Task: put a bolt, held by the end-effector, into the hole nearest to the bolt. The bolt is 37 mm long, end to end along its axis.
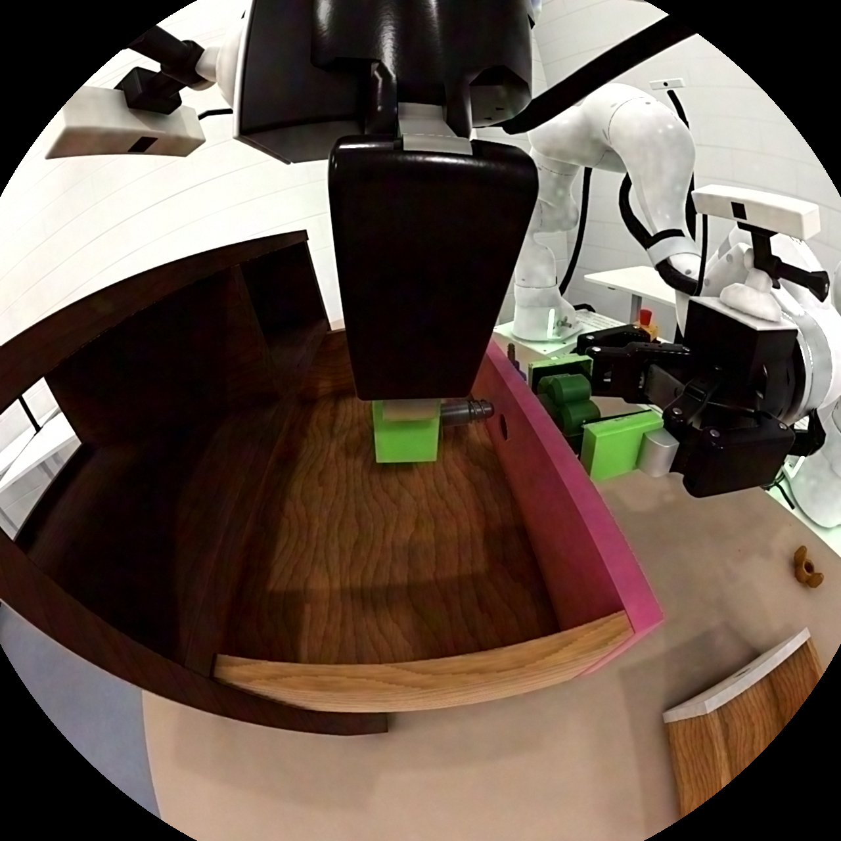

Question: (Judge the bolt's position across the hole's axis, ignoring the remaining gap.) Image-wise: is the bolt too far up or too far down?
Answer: Too far up
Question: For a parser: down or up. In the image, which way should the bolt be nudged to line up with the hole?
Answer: down
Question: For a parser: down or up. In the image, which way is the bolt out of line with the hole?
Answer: up
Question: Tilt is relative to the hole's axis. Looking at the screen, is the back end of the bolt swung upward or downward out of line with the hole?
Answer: upward
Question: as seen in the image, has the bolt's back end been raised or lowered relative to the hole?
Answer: it's been raised.
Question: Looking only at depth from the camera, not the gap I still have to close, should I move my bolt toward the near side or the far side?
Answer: Toward the far side.
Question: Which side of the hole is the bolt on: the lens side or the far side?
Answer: the lens side
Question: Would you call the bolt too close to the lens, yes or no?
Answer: Yes
